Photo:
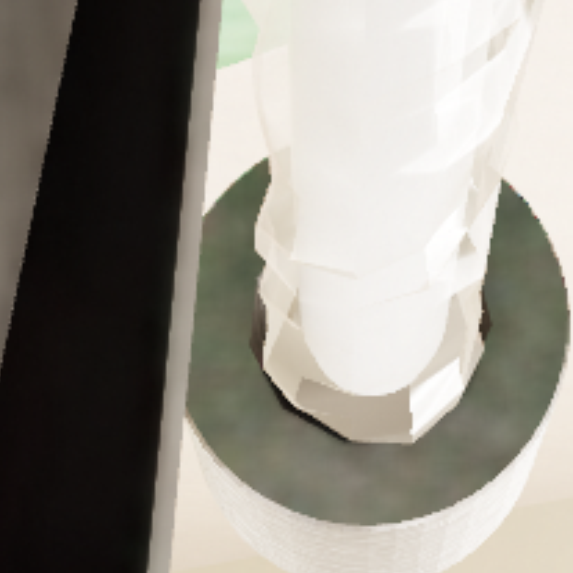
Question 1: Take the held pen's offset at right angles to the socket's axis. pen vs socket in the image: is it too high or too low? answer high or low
low

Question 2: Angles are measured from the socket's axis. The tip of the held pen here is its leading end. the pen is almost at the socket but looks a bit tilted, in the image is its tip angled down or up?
its tip is angled down.

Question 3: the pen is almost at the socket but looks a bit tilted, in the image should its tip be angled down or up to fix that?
its tip should be angled up.

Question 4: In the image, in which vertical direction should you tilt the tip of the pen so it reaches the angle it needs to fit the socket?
Up
